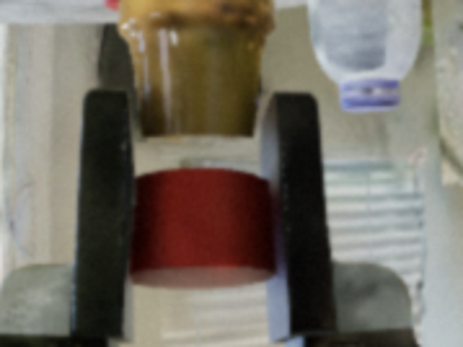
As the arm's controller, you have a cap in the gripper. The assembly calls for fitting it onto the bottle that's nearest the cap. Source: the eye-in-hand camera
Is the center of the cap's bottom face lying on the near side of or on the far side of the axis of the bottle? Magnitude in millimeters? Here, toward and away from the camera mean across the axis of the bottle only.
Hard to tell from this view: probably between 6 mm to the near side and 18 mm to the far side. A closer look or another angle would help.
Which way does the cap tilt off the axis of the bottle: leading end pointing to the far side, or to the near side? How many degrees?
15° to the far side
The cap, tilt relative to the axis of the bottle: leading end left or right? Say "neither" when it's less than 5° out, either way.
neither
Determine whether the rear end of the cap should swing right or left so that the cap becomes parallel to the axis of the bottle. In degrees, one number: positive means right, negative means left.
0
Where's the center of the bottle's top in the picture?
(198, 140)
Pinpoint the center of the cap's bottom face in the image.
(196, 188)
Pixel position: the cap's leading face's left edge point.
(121, 189)
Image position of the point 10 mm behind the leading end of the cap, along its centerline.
(198, 250)
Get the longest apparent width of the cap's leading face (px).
147
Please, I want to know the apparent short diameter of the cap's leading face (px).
41
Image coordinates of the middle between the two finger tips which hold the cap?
(198, 108)
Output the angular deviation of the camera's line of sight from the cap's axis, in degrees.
74
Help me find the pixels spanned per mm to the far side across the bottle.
0.4
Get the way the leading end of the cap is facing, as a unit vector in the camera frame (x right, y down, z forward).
[-0.05, -0.85, 0.52]
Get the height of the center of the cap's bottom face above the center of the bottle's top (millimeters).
8
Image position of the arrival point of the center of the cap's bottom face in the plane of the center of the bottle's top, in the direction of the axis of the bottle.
(196, 139)
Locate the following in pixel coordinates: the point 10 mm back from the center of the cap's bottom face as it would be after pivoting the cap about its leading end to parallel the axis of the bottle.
(197, 251)
